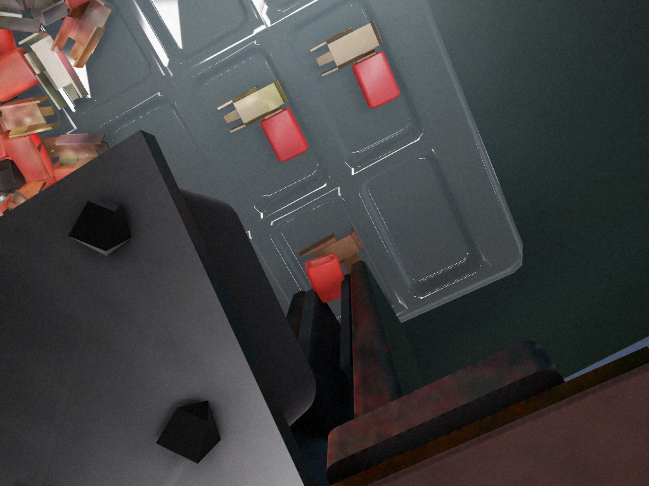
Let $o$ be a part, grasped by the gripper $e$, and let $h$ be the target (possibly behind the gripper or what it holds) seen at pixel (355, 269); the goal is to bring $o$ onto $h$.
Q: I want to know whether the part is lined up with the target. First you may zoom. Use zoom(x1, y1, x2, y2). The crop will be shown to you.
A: zoom(260, 200, 400, 340)
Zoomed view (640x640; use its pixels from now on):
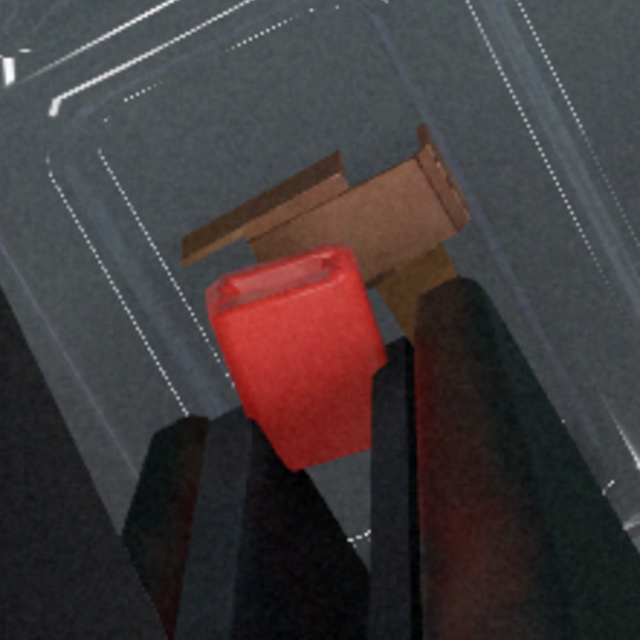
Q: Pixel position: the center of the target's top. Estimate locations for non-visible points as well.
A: (437, 318)
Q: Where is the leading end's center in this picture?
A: (305, 337)
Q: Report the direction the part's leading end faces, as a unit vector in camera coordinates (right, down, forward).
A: [-0.09, -0.51, 0.85]
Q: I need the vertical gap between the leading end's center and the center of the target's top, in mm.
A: 10.2
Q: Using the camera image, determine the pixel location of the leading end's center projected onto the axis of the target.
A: (453, 393)
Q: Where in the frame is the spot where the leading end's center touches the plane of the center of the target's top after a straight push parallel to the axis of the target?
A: (298, 265)
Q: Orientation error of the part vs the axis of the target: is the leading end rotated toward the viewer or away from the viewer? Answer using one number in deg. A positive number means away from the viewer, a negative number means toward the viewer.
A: -10
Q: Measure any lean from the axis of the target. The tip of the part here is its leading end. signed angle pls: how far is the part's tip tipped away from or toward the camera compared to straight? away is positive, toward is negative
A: -10°
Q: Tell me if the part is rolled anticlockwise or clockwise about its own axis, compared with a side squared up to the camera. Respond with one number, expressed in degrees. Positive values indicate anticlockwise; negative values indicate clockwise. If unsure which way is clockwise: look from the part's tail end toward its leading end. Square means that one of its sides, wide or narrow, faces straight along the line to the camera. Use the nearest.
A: 9
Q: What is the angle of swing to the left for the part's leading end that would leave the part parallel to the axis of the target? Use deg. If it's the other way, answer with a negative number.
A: -2
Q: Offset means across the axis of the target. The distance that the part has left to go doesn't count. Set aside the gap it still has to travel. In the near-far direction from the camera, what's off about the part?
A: It's too near the camera.
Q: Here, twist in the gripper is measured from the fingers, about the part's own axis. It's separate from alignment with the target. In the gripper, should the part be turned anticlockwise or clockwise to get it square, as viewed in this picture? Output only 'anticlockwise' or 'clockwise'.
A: anticlockwise
